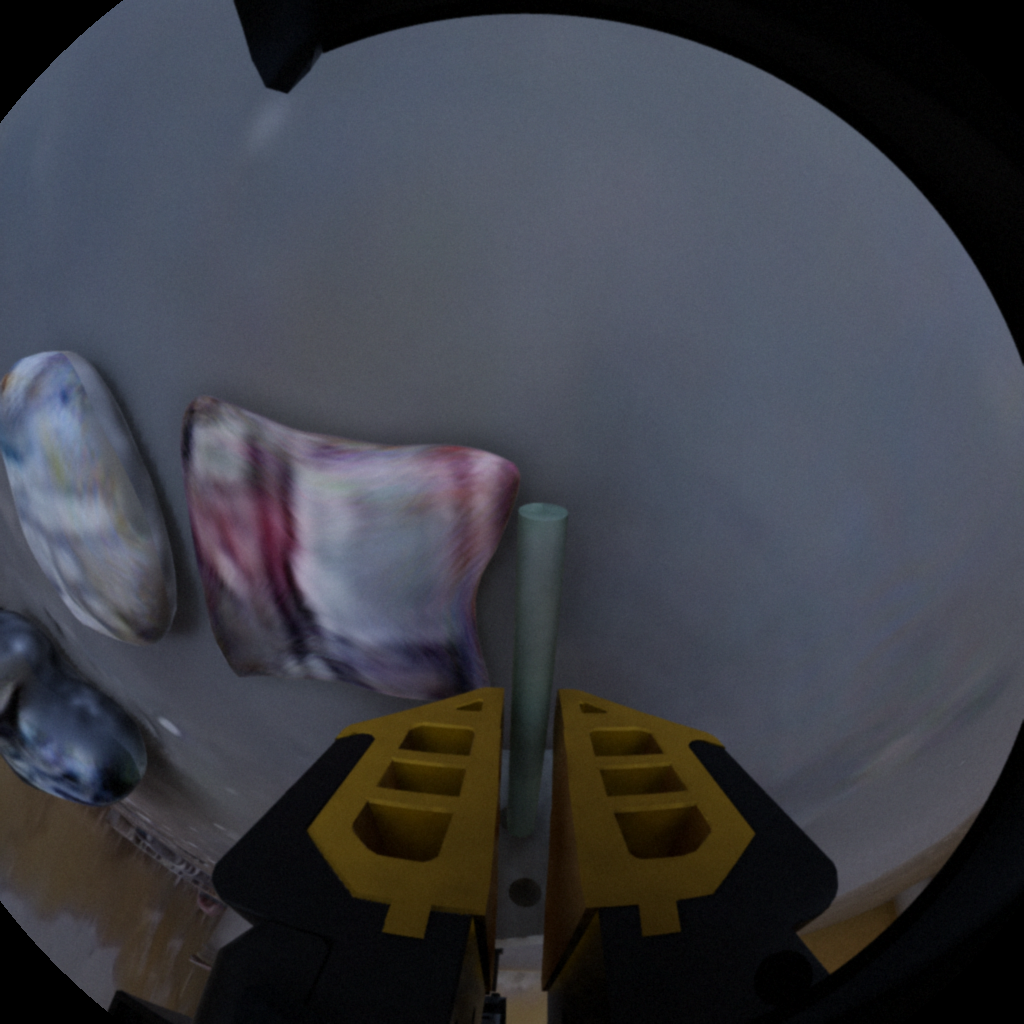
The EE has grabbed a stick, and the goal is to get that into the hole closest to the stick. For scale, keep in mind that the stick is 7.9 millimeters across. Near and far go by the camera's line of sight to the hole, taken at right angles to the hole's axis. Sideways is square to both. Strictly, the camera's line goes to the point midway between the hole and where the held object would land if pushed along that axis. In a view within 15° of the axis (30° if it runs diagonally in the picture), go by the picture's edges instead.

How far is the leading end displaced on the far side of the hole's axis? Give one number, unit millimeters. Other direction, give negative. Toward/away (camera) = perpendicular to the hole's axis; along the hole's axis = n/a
-5.2
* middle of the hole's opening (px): [513, 818]
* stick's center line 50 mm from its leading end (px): [529, 716]
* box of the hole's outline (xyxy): [498, 805, 528, 832]
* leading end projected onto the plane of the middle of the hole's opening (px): [512, 835]
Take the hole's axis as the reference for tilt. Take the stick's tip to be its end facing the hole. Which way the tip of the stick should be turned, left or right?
It should be turned to the left.
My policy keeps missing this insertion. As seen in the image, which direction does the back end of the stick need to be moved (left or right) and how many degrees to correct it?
Right, 14 degrees
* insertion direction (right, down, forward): [-0.24, 0.85, 0.46]
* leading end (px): [520, 825]
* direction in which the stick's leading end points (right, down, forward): [-0.03, 0.93, 0.36]
